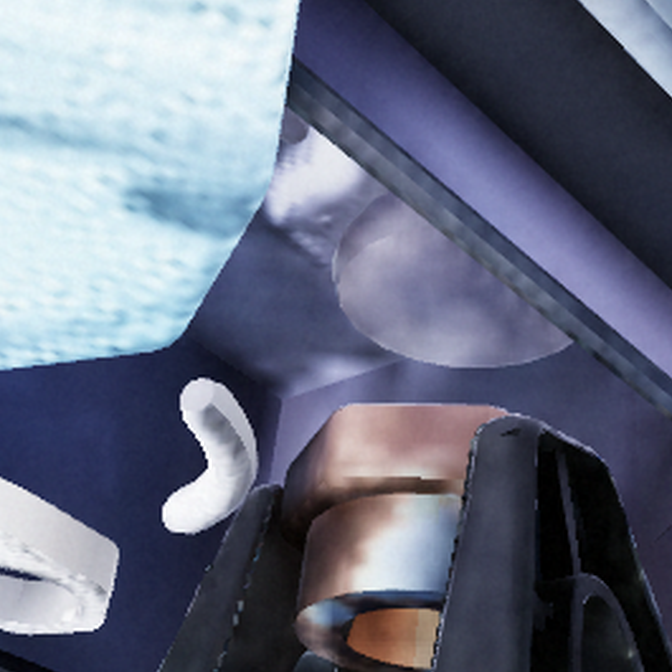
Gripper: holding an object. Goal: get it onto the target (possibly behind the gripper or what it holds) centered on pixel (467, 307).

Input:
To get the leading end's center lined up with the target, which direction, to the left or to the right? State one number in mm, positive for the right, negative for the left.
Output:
2.2
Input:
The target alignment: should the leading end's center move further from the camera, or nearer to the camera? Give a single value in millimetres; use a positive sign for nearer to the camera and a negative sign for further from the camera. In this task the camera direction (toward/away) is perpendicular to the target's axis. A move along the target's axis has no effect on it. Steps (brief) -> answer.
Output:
Leading end at (435, 465), target at (467, 307)
Gap along the axis ≈ 25.9 mm
Pushed straight on, it lands at (451, 239)
Its miss has a component of 67.4 px nearer to the camera
Scale that way ≈ 5.11 px/mm
Offset = 67.4 / 5.11 = 13.2 mm
Final answer: -13.2
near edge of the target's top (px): (472, 229)
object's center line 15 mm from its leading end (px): (422, 627)
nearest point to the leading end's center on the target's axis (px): (454, 526)
